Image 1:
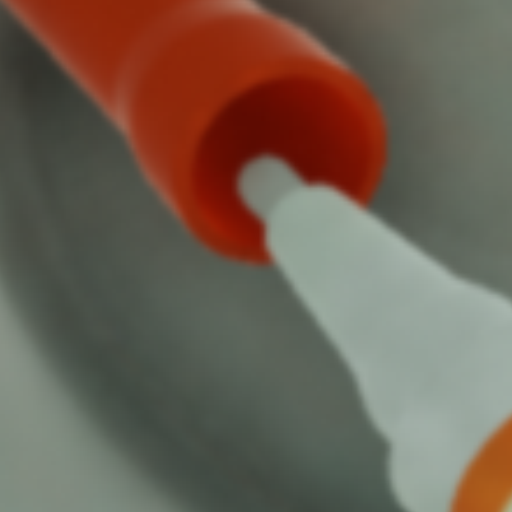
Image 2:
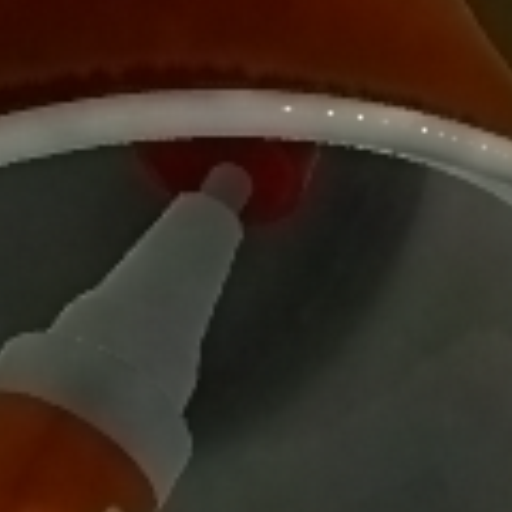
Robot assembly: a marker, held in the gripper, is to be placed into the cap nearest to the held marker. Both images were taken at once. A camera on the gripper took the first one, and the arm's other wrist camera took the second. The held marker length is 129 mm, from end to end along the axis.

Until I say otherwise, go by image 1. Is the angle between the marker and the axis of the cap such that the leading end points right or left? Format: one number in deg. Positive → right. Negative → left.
0
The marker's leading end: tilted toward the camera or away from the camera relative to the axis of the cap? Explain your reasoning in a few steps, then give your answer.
If it were straight, the marker would be seen about 45° from end-on
It's seen about 49° from end-on
Its back end leans 49 - 45 = 4° away from the camera, so its leading end points toward the camera
=> toward
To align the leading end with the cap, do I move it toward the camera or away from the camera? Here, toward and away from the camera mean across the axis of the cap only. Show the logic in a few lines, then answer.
Image 1: leading end at [256, 173], cap at [283, 164]
Image 2: leading end at [236, 173], cap at [216, 164]
Let g be the gap along the axis, d the offset away from image 1's camera, and s the offset to the right in image 1
s ≈ -1.7 mm
In image 1 it looks -0.7 mm out along the axis: 0.72 g + 0.7 d = -0.7
In image 2 it looks 1.8 mm across the axis (right is positive): -0.94 d + 0.33 s = 1.8
Solving: g = 1.5 mm, d = -2.5 mm
=> away
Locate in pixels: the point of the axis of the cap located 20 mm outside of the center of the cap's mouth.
[467, 351]
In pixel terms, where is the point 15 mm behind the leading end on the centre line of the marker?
[403, 323]
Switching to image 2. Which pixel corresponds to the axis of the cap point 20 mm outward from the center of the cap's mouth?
[120, 350]
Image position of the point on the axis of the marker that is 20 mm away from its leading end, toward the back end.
[124, 357]
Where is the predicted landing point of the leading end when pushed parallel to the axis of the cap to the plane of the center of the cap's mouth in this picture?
[243, 159]
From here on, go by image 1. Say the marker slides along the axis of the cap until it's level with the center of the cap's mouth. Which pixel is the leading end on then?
[242, 159]
